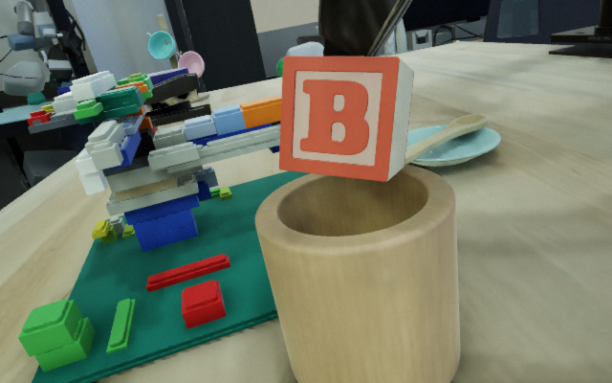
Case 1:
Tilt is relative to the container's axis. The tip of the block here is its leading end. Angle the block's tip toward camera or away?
away
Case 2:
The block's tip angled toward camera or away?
toward
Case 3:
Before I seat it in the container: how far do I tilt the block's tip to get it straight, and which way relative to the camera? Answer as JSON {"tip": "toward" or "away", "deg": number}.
{"tip": "away", "deg": 12}
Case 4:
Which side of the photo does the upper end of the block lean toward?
The right.
